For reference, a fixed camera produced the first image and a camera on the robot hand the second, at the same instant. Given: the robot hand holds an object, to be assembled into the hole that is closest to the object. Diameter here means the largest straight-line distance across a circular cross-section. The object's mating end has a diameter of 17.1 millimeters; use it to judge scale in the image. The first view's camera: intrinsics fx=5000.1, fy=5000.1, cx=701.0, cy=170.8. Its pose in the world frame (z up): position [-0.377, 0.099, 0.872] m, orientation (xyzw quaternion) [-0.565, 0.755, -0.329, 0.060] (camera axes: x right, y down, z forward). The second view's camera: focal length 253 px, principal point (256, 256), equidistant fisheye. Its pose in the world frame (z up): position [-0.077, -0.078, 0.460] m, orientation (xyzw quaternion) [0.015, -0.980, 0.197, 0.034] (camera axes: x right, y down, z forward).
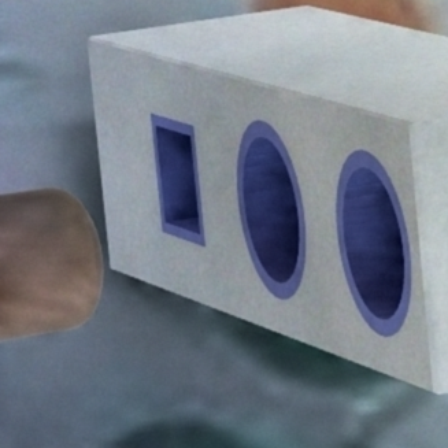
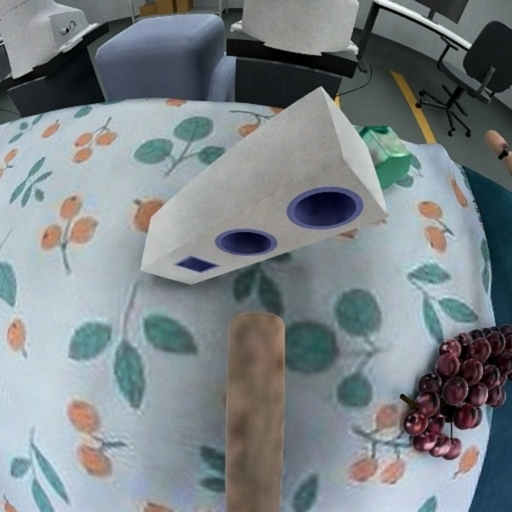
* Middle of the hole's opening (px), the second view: (246, 243)
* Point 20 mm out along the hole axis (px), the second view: (244, 299)
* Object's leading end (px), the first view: (94, 252)
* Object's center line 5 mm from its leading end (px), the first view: (54, 259)
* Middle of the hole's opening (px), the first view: (270, 210)
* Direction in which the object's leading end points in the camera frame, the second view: [0.02, -0.92, 0.39]
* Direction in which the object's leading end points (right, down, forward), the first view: [0.89, -0.14, 0.43]
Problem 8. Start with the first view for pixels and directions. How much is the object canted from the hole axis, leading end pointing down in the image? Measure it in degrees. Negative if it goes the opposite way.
+0.1
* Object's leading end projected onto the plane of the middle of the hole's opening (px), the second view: (258, 240)
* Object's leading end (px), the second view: (257, 312)
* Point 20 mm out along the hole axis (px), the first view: (117, 234)
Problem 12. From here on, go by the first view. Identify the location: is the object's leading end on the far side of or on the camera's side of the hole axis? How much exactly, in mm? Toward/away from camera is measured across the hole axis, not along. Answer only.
Camera's side, 5.1 mm
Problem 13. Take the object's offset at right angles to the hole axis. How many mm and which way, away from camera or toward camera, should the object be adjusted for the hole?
5.1 mm away from the camera.
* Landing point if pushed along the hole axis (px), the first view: (287, 221)
